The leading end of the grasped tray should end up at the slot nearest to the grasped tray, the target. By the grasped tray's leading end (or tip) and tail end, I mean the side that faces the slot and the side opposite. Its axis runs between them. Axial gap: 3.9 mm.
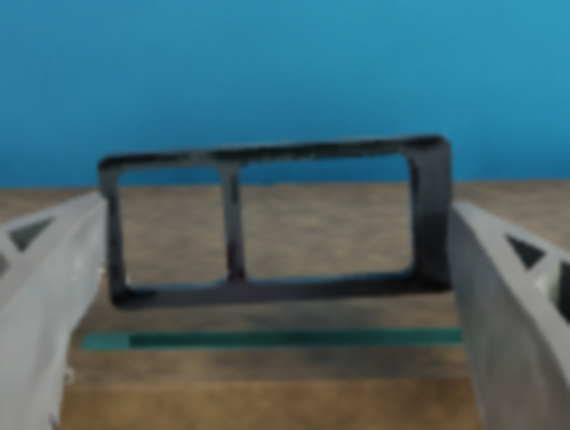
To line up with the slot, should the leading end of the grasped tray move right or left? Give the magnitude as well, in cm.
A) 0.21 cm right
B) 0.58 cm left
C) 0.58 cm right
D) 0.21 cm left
A
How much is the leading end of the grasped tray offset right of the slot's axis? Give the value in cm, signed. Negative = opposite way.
-0.21
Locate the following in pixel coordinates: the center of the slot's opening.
(308, 338)
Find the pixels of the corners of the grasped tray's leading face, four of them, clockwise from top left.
(110, 304), (451, 287), (455, 292), (110, 311)
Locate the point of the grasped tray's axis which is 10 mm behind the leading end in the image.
(282, 189)
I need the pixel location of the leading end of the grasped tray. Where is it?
(284, 298)
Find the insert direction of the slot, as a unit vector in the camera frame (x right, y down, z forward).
[0.02, 0.99, 0.14]
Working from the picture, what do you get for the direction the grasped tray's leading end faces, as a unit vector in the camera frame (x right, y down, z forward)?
[0.01, 0.99, 0.12]
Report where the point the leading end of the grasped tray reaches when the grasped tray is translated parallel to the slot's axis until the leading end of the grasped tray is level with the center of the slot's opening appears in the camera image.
(284, 341)
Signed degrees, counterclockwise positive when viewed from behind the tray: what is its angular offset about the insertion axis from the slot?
+6
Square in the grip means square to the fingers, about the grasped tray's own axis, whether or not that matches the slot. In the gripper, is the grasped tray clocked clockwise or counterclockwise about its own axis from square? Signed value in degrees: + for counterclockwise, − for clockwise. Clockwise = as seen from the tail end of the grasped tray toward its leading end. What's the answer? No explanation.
+7
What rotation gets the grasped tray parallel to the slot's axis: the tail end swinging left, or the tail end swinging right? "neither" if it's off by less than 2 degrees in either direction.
neither
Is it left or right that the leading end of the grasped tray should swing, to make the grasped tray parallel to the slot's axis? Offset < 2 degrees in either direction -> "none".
none
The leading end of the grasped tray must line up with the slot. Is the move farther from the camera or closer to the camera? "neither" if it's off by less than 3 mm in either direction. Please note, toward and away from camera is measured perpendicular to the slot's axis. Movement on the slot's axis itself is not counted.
neither
